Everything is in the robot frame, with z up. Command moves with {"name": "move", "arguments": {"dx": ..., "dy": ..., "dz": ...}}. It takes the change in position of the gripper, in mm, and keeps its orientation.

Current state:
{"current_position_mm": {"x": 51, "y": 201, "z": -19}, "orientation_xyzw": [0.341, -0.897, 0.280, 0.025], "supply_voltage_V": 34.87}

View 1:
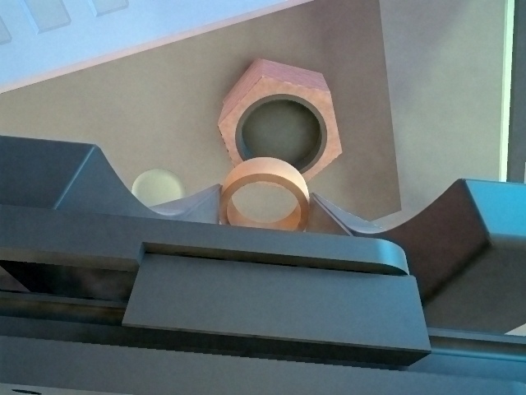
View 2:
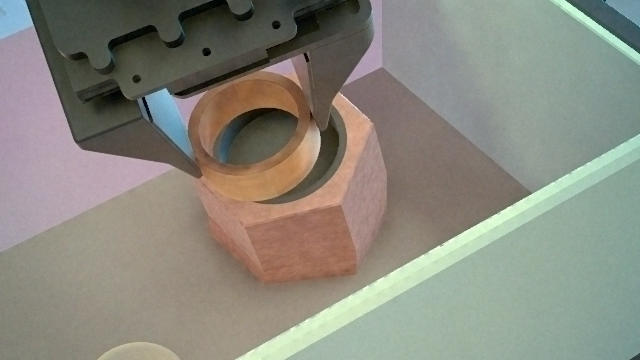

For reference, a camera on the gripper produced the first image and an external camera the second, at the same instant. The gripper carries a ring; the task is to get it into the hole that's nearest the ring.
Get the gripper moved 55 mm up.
{"name": "move", "arguments": {"dx": 0, "dy": 0, "dz": 55}}
